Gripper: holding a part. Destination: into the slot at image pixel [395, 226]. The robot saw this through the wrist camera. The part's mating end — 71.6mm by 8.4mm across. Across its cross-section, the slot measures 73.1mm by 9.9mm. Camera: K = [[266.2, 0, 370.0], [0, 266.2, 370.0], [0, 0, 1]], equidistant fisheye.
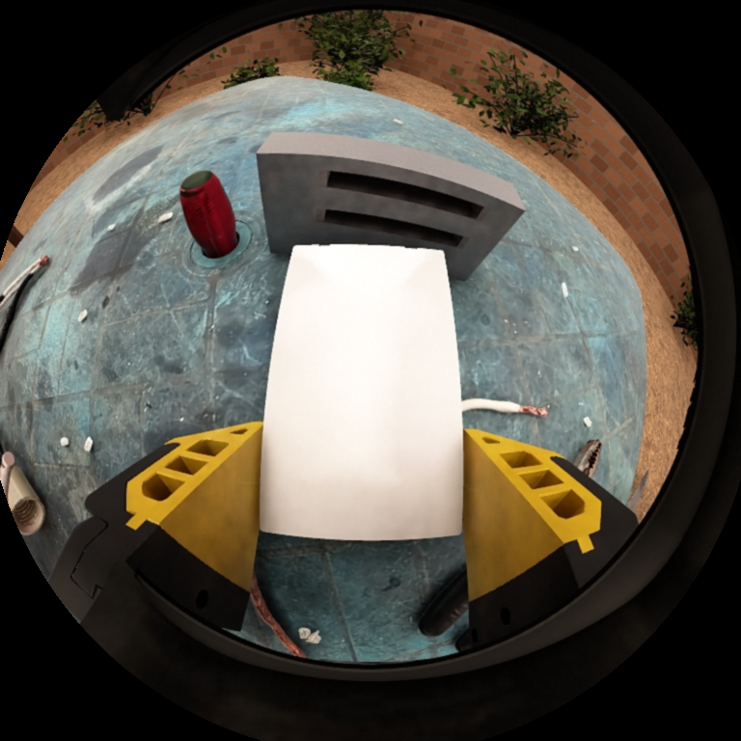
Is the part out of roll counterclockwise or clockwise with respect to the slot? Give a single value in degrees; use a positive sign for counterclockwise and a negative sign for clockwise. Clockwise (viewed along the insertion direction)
10
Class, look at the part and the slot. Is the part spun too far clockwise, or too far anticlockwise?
anticlockwise
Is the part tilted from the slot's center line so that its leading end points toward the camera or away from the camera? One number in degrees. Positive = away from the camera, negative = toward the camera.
1
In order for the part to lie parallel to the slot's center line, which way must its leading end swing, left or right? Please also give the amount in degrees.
Right, 1 degree
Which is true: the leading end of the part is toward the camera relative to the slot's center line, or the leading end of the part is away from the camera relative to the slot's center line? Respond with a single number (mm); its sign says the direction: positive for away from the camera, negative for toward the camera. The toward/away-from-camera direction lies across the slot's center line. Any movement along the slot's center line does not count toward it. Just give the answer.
0.9
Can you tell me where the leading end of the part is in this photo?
[368, 249]
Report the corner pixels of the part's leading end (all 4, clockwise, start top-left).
[293, 245], [443, 248], [439, 259], [296, 255]
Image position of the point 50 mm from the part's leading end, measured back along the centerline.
[365, 344]
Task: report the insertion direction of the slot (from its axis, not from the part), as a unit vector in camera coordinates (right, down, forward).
[0.04, -0.96, 0.29]
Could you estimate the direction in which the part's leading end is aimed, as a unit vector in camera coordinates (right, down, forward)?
[0.02, -0.95, 0.31]
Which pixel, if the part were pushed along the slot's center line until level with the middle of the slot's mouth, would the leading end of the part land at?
[369, 227]
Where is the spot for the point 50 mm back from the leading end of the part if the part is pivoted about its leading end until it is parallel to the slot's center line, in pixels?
[362, 345]
